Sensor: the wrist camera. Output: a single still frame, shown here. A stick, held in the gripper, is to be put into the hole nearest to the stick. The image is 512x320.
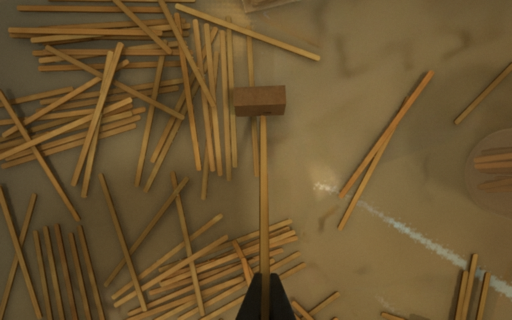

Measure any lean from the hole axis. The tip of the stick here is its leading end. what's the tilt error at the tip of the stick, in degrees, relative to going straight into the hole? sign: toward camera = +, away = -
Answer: -25.0°

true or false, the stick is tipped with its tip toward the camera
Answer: false

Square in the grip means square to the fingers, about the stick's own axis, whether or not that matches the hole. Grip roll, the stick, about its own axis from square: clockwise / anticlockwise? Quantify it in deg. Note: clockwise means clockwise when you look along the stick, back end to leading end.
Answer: Unclear from this view: somewhere between 39.0° clockwise and 33.0° anticlockwise. A closer look or another angle would help.

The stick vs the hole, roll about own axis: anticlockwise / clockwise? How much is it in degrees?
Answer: Unclear from this view: probably between 34.0° clockwise and 38.0° anticlockwise. I'd look again from closer, or from another side.

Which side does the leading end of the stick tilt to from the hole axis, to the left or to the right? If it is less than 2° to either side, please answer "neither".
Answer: neither

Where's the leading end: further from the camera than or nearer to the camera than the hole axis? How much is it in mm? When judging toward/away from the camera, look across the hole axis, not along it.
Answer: Further, 0.1 mm

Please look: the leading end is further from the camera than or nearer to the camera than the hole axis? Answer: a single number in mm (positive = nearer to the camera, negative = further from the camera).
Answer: -0.1

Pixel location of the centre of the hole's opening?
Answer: [267, 112]

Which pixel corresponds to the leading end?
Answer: [263, 116]

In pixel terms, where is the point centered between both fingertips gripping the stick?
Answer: [265, 282]

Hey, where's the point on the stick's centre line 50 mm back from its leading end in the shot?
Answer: [263, 167]

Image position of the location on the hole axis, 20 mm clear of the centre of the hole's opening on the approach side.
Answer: [268, 137]

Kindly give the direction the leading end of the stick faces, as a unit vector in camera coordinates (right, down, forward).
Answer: [0.01, -0.78, 0.63]

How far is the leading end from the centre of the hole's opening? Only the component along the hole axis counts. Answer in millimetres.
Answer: 2.7 mm

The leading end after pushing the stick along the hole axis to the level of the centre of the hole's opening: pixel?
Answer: [262, 113]
